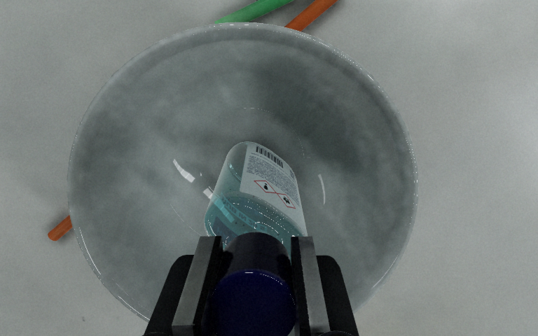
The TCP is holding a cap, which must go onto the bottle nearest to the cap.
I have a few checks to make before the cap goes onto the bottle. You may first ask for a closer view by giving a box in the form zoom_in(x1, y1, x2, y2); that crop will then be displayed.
zoom_in(140, 136, 340, 336)
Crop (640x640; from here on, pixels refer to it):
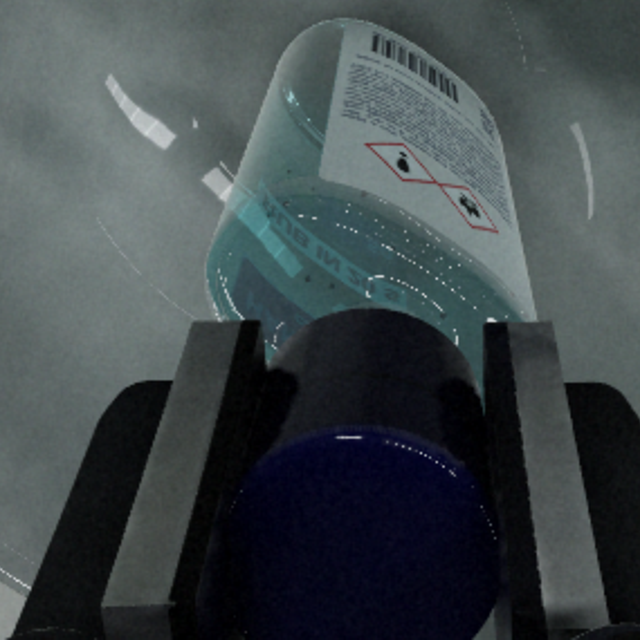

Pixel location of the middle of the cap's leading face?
(369, 411)

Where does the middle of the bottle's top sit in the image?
(377, 354)

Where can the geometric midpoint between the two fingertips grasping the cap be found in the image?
(369, 404)

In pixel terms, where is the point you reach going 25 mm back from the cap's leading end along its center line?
(359, 555)

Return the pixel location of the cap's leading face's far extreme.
(363, 512)

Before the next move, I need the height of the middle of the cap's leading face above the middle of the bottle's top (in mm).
22.5 mm

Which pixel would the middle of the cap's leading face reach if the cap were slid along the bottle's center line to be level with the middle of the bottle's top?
(375, 303)

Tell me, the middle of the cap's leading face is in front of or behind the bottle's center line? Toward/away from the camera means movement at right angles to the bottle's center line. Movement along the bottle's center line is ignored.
in front

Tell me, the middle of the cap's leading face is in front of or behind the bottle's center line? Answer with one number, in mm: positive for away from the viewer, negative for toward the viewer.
-7.4

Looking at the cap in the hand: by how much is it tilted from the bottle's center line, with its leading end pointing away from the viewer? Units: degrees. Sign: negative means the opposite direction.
+7.6

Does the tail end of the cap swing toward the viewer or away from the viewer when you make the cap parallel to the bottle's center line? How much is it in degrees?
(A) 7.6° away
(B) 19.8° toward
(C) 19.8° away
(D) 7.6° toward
A

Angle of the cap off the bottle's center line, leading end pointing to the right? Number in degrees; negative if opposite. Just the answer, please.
+0.4

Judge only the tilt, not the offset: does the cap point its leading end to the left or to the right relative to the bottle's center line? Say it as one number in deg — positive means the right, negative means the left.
+0.4

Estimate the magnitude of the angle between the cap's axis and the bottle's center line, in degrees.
7.6°
